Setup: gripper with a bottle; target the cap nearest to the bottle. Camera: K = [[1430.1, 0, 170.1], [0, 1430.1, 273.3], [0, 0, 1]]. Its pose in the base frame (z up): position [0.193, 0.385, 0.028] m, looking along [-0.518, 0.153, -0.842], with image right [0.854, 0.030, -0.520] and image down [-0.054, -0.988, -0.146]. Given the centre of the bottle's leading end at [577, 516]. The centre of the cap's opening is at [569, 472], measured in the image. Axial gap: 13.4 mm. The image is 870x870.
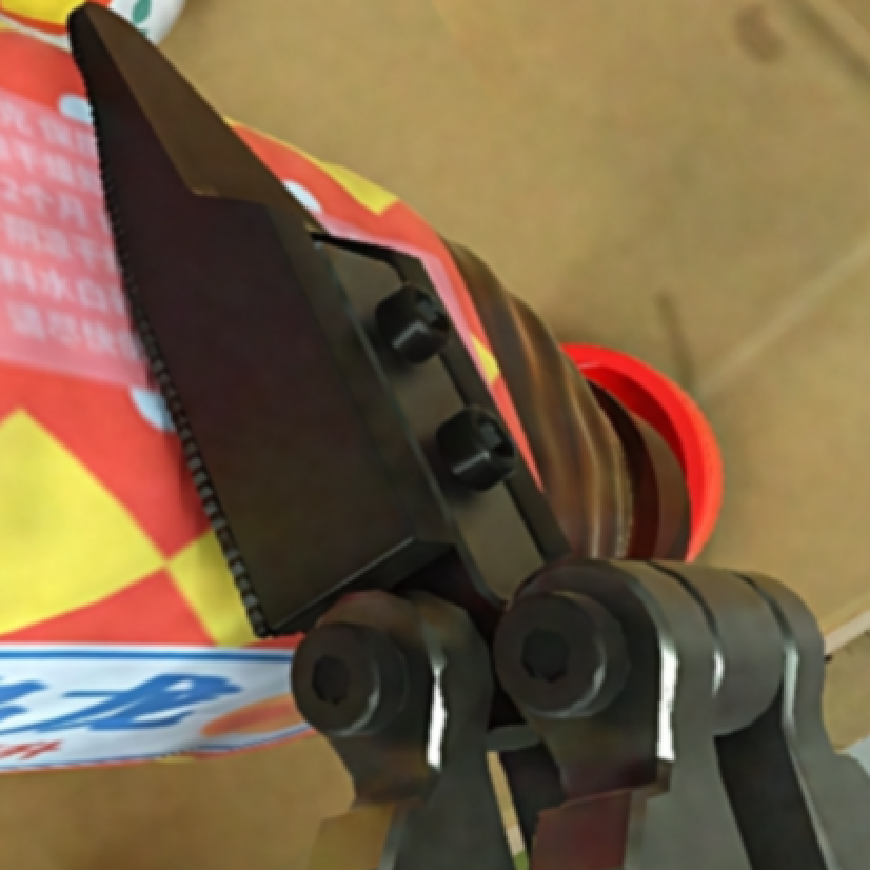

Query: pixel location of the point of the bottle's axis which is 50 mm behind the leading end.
[368, 482]
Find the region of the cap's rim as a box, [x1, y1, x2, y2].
[463, 361, 685, 585]
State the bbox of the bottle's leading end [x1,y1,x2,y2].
[474, 399, 692, 638]
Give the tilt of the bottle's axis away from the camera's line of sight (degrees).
29 degrees
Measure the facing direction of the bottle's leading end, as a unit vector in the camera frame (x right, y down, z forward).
[0.69, 0.20, 0.70]
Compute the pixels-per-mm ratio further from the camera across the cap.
6.5
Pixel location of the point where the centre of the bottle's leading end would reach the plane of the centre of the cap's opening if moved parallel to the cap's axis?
[602, 516]
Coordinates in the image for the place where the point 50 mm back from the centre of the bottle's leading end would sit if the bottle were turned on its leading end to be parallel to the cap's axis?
[453, 515]
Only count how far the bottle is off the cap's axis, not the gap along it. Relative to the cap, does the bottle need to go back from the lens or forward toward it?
Back from the lens, 5.0 mm.
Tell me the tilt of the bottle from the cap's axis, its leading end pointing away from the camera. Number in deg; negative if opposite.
-13
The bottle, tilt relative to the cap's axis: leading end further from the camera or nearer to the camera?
Nearer
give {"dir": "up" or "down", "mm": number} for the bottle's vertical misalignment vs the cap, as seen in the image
{"dir": "down", "mm": 6.3}
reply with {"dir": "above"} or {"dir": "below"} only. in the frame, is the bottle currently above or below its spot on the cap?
{"dir": "below"}
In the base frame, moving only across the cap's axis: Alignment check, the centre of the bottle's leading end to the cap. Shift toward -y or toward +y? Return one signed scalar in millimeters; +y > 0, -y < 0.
6.5
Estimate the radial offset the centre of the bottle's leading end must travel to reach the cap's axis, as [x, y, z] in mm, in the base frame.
[-4.8, 6.5, 0.0]
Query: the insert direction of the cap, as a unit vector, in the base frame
[0.00, 0.00, -1.00]
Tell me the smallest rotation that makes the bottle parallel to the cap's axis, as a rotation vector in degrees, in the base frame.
[4, 13, 0]
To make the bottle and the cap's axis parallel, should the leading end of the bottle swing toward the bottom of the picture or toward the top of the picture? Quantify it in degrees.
Up, 4 degrees
